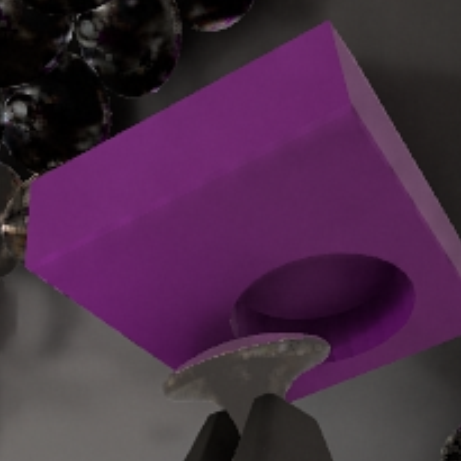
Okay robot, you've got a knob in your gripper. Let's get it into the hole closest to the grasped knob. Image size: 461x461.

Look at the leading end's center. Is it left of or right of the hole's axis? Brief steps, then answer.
Leading end at (240, 342), hole at (324, 313)
Gap along the axis ≈ 4.4 mm
Pushed straight in, it lands at (238, 322)
Its miss has a component of 86.3 px left
Scale that way ≈ 5.52 px/mm
Offset = 86.3 / 5.52 = 15.6 mm
Final answer: left
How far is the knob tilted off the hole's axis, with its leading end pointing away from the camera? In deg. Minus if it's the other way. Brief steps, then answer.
If it were straight, the knob would be seen about 56° from end-on
It's seen about 77° from end-on
Its back end leans 77 - 56 = 21° farther from the camera, so its leading end points closer to the camera
Final answer: -21
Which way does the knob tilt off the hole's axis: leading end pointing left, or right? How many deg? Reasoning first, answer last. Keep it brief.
Leading end at (240, 342)
10 mm back along its center line: (254, 397)
If it were straight, that would be at (246, 391)
The difference has a component of 6.5 px right
At about 5.82 px/mm, that's 6.5 / 5.82 = 1.1 mm
Its back end leans asin(1.1 / 10) = 6° that way, so its leading end points left
Final answer: 6° left
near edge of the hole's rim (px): (319, 254)
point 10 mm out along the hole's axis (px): (332, 359)
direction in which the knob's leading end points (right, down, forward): [-0.27, -0.94, 0.22]
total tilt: 22°
